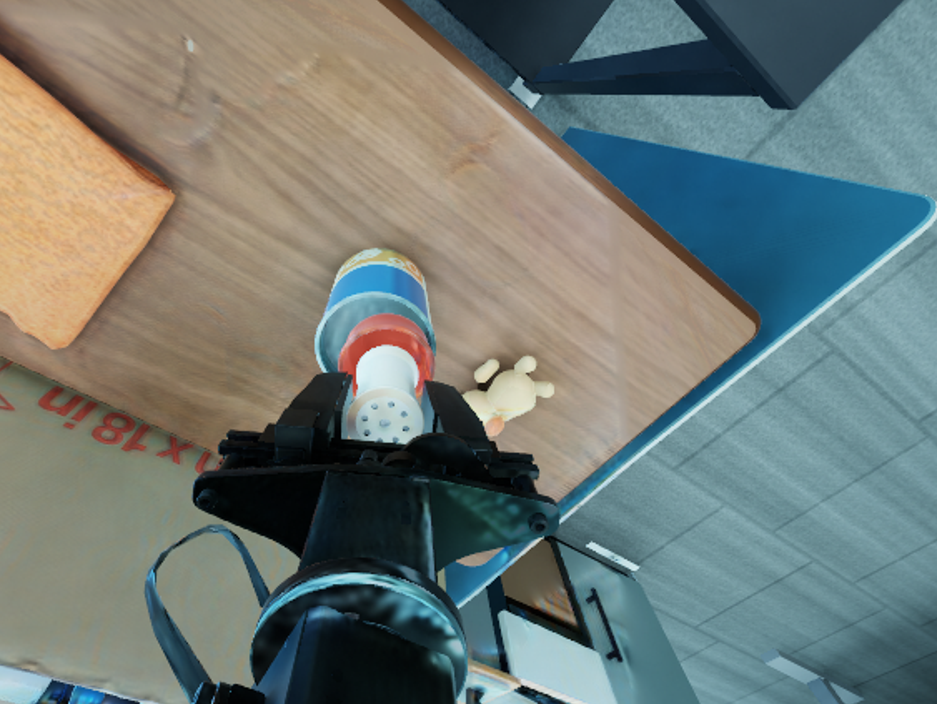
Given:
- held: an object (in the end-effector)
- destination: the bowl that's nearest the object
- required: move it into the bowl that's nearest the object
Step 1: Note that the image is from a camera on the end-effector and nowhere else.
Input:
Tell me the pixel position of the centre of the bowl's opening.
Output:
(386, 369)
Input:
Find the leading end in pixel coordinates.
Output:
(387, 374)
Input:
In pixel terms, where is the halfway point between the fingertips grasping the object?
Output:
(386, 403)
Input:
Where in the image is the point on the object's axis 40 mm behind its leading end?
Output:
(385, 412)
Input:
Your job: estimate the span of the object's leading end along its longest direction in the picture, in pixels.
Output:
62 px
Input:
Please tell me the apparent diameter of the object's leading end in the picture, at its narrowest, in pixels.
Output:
58 px
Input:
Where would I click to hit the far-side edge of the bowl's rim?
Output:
(385, 405)
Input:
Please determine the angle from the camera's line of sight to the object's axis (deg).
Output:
22°
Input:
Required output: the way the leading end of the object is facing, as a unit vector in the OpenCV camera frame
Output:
[-0.01, -0.33, 0.94]
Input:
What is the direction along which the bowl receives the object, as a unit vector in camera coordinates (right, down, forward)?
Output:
[-0.01, -0.51, 0.86]
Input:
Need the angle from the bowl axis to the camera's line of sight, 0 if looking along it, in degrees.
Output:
32°
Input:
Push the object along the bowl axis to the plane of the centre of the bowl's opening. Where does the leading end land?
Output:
(387, 368)
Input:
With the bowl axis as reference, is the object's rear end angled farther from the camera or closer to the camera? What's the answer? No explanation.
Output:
closer
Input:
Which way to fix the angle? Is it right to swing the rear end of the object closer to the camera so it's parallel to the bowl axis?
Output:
no
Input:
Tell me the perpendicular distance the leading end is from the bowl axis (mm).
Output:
0.5 mm
